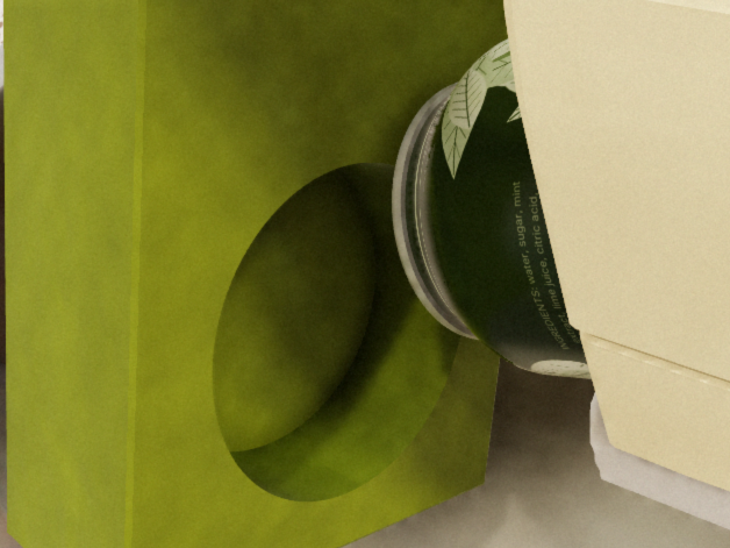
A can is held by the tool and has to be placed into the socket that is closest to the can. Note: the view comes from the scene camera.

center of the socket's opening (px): x=356, y=335
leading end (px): x=483, y=210
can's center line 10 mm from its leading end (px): x=521, y=207
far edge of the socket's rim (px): x=456, y=352
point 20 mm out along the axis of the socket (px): x=431, y=363
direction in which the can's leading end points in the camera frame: [-0.66, 0.01, 0.75]
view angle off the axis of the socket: 48°
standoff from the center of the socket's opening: 8.1 mm
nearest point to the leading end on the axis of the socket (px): x=385, y=346
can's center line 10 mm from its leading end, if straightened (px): x=523, y=218
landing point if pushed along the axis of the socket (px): x=454, y=205
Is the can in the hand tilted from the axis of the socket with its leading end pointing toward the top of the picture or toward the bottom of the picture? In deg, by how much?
down, 12°
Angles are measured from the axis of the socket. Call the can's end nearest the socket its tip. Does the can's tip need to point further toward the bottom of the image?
No
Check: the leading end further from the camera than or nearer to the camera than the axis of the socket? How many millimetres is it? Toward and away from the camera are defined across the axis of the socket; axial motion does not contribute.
further, 19.5 mm
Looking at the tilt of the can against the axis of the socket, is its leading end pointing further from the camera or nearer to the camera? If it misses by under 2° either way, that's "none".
further
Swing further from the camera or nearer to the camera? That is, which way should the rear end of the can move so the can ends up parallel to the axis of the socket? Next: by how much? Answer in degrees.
further, 7°
